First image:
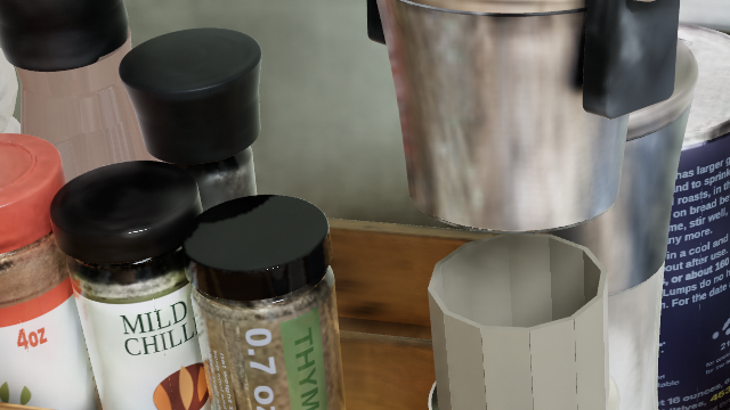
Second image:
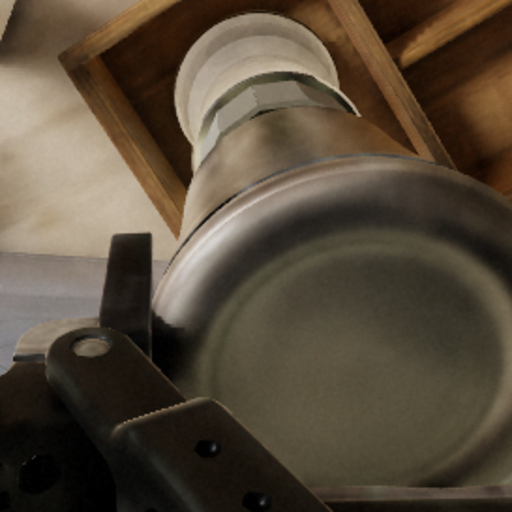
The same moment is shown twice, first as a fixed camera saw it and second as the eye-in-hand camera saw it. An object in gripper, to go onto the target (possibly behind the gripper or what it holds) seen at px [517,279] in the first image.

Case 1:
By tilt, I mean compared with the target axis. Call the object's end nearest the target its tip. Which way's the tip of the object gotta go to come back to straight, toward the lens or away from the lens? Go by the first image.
Away
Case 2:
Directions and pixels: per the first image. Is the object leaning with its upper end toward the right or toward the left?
Its upper end is leaning toward the right.
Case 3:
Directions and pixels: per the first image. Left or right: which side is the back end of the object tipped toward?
Right
